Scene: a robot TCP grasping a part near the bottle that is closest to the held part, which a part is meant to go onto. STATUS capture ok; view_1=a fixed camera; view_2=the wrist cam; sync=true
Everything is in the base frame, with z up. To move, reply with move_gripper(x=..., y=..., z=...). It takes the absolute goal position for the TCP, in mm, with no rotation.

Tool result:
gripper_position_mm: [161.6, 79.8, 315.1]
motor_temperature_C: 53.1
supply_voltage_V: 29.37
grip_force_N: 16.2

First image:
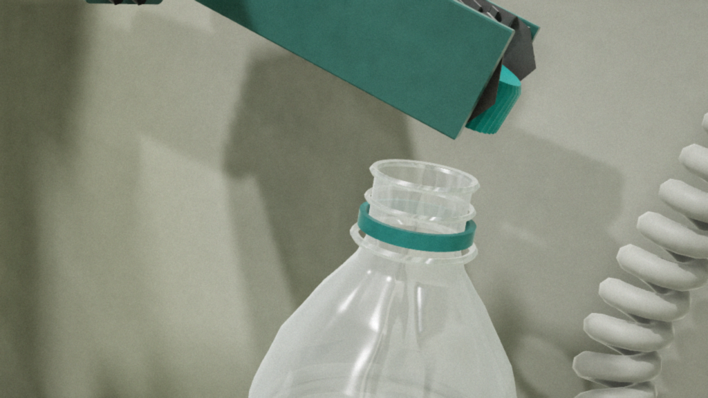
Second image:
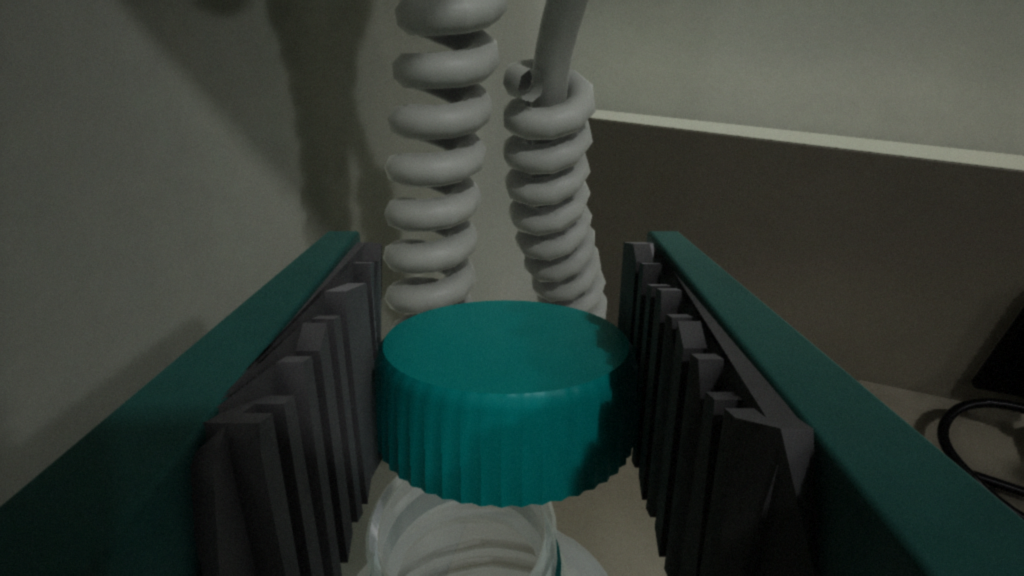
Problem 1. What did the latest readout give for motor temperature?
53.1 C

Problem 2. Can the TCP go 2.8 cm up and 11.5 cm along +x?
move_gripper(x=276.6, y=79.8, z=343.1)

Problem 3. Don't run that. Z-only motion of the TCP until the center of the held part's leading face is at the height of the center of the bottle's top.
move_gripper(x=161.6, y=79.8, z=294.7)
